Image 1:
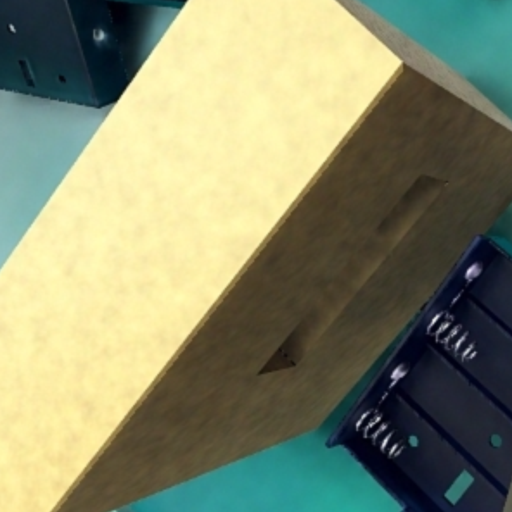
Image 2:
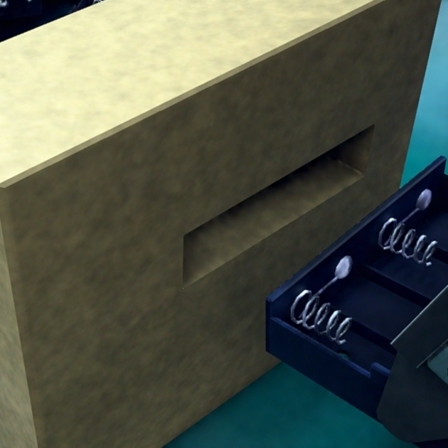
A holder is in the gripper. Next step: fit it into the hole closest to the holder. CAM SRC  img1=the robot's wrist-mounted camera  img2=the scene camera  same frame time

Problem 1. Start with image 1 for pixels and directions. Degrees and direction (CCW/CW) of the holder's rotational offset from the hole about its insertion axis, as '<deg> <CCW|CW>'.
2 CCW
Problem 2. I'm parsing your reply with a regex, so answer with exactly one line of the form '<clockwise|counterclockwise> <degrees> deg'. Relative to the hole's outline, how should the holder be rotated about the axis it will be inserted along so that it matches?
clockwise 2 deg
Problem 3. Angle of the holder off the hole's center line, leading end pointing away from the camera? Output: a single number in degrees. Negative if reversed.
5
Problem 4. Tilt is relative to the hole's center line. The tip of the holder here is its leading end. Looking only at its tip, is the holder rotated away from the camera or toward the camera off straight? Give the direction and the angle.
Away from the camera, 5°
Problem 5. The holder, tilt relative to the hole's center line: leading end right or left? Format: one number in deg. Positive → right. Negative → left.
-2
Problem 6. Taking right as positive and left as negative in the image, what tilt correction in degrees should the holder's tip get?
2°
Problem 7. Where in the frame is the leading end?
[412, 338]
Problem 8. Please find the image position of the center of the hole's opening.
[353, 277]
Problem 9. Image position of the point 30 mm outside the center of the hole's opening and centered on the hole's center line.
[439, 364]
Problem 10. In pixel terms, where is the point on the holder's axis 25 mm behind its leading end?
[488, 409]
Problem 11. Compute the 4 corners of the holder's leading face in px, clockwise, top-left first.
[474, 231], [501, 235], [359, 429], [321, 443]
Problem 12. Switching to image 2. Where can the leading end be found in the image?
[354, 246]
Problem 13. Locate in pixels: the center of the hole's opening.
[282, 202]
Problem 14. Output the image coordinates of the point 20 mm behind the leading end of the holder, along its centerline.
[438, 287]
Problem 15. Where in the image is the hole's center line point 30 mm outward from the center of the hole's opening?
[388, 269]
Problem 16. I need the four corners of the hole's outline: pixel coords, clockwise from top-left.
[183, 235], [375, 123], [365, 175], [182, 289]
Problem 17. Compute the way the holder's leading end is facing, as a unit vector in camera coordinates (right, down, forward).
[-0.65, -0.40, 0.65]
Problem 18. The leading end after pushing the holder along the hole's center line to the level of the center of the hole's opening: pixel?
[282, 201]
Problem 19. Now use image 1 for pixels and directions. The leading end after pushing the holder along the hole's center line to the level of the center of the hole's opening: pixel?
[352, 278]
